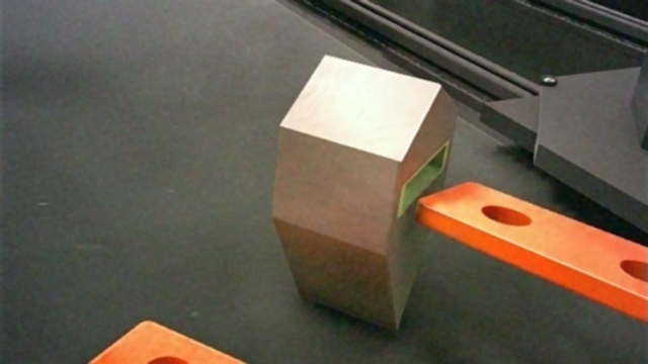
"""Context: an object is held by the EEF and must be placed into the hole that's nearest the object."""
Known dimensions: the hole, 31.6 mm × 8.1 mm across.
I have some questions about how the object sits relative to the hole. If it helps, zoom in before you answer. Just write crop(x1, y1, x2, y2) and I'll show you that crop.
crop(318, 20, 648, 350)
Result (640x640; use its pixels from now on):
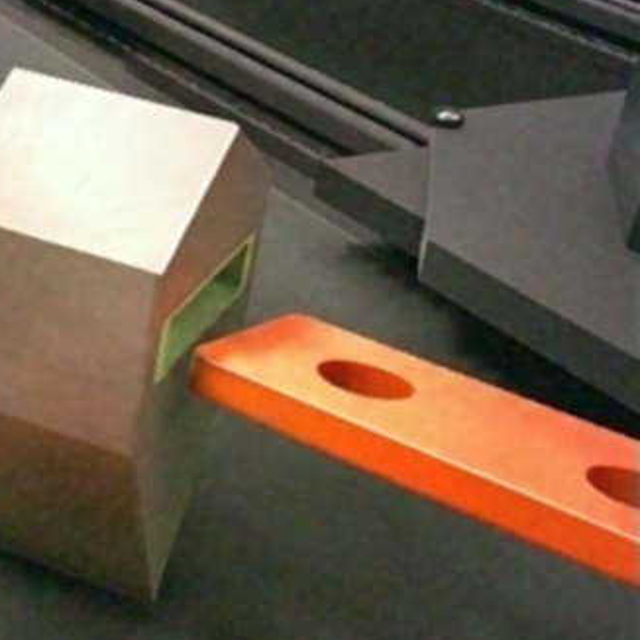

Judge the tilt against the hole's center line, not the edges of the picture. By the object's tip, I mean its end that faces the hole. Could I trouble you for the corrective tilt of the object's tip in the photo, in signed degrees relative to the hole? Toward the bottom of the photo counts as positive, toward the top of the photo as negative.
+4°

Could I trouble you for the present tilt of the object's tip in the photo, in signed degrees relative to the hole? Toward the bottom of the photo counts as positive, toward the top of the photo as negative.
-4°

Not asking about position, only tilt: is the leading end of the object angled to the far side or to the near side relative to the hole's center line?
far side

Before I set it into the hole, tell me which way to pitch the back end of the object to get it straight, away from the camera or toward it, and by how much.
Away from the camera by 13°

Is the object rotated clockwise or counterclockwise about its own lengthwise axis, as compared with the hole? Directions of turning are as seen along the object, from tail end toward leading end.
clockwise

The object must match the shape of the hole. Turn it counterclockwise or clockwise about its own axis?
counterclockwise
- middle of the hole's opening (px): [207, 304]
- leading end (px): [239, 348]
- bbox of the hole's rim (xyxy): [160, 240, 249, 375]
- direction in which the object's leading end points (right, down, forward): [-0.76, -0.33, 0.56]
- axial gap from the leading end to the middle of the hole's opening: 5.6 mm
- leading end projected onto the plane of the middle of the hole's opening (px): [200, 336]
